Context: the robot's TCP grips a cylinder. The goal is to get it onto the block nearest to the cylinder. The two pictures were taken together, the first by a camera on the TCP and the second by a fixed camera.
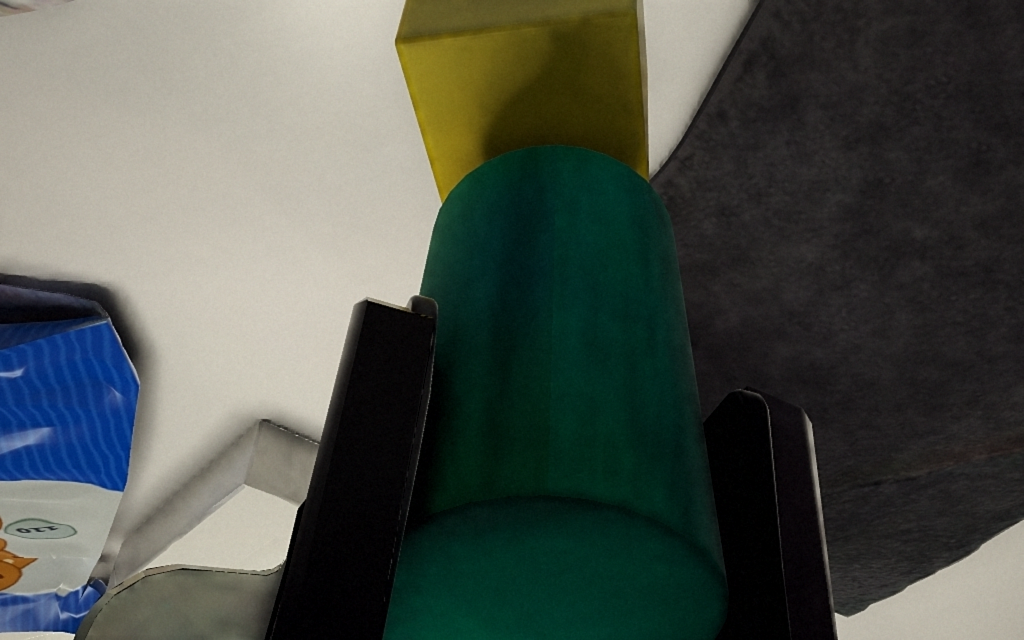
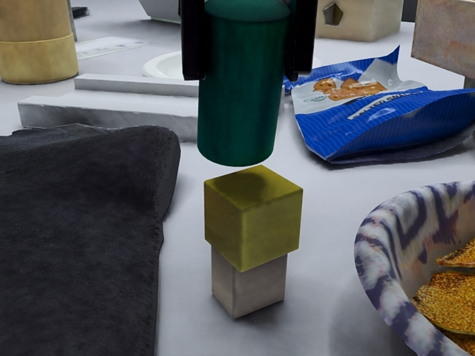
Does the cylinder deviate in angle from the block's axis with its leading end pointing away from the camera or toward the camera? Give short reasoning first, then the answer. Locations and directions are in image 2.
If it were straight, the cylinder would be seen about 68° from end-on
It's seen about 58° from end-on
Its rear end leans 68 - 58 = 10° toward the camera, so its leading end points away from the camera
Final answer: away
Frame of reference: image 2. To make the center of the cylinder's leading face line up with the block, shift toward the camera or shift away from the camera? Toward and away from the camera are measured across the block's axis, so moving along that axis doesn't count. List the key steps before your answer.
Image 2: leading end at [235, 146], block at [252, 184]
Image 1: leading end at [552, 246], block at [529, 123]
Let g be the gap along the axis, d the offset away from image 2's camera, and s the offset to the right in image 2
s ≈ -6.8 mm
In image 2 it looks 15.1 mm out along the axis: 0.9 g + 0.45 d + 0.01 s = 15.1
In image 1 it looks 15.3 mm out along the axis: 0.63 g + 0.72 d - 0.3 s = 15.3
Solving: g = 13.6 mm, d = 6.5 mm
Final answer: toward
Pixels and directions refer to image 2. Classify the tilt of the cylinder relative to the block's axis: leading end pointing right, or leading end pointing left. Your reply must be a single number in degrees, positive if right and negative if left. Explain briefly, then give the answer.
Leading end at [235, 146]
50 mm back along its center line: [243, 22]
If it were straight, that would be at [233, 16]
The difference has a component of 10.6 px right
At about 2.87 px/mm, that's 10.6 / 2.87 = 3.7 mm
Its rear end leans asin(3.7 / 50) = 4° that way, so its leading end points left
Final answer: -4
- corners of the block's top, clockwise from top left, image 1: [392, 36], [638, 11], [647, 198], [440, 213]
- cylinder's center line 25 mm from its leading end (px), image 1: [550, 380]
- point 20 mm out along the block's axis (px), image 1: [523, 232]
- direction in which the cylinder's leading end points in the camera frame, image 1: [0.04, -0.63, 0.77]
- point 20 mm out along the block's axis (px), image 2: [252, 137]
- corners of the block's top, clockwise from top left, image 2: [202, 179], [262, 163], [305, 188], [241, 209]
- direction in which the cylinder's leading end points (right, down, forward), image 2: [-0.06, 0.81, 0.58]
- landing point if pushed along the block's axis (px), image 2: [235, 177]
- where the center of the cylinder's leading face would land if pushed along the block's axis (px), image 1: [554, 175]
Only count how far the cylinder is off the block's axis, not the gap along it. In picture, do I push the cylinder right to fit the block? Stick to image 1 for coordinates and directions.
No
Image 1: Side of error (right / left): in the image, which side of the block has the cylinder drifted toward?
Right
